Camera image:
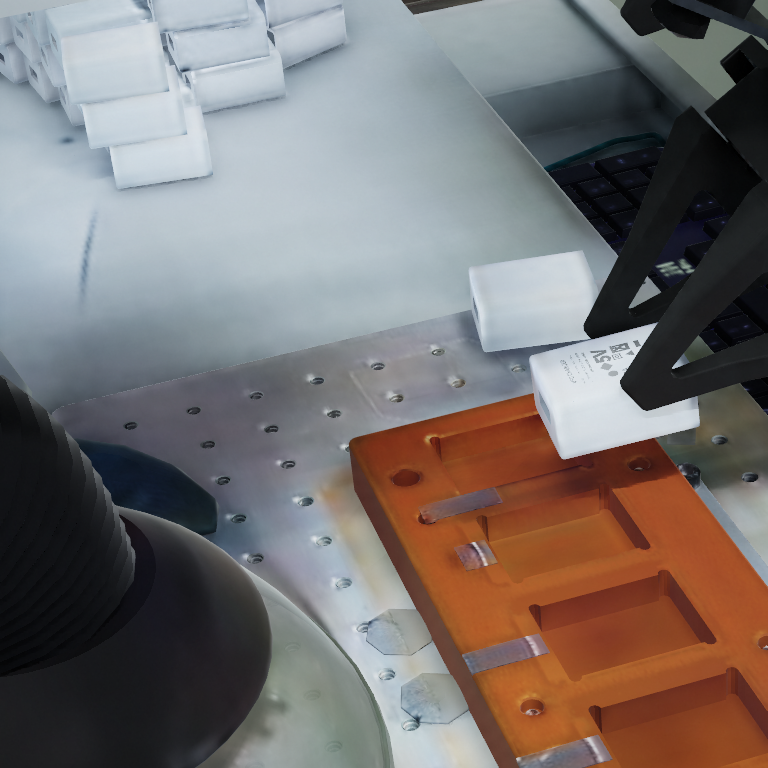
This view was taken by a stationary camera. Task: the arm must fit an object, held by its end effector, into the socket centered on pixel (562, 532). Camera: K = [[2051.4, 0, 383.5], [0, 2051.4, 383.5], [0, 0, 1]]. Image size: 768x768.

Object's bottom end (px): (616, 418)
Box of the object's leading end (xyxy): [535, 376, 699, 463]
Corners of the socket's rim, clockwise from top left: (473, 517), (607, 483), (653, 547), (513, 584)
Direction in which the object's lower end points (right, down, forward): [0.15, 0.82, 0.56]
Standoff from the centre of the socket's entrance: 27.2 mm
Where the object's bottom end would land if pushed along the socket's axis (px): (618, 486)
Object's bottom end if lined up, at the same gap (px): (558, 463)
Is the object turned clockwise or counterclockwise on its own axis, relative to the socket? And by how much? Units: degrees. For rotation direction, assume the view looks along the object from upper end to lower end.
Clockwise, 5 degrees
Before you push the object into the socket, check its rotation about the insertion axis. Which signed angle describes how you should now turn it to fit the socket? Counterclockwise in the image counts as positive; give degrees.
+5°
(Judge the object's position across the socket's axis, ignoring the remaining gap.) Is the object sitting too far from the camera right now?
Yes
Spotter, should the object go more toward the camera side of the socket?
Yes
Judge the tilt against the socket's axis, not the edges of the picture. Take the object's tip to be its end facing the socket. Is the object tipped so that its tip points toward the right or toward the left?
Its tip points toward the right.
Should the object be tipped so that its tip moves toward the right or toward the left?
Its tip should move toward the left.
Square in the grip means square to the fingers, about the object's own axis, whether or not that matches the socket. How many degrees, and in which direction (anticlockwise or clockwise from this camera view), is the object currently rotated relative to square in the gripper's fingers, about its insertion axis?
2°, clockwise
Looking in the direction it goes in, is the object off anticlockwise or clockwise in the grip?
clockwise
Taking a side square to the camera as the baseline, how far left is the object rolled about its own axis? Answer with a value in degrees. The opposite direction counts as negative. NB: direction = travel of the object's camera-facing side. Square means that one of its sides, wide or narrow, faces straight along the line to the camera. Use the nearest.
-14
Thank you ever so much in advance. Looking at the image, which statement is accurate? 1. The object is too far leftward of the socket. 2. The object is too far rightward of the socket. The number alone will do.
2
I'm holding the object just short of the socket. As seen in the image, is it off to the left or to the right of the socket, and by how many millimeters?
To the right, 19.2 mm
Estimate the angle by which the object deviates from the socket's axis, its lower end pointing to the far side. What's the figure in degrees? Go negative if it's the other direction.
2
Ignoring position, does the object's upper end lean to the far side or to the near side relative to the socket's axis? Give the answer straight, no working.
Near side
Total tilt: 3 degrees
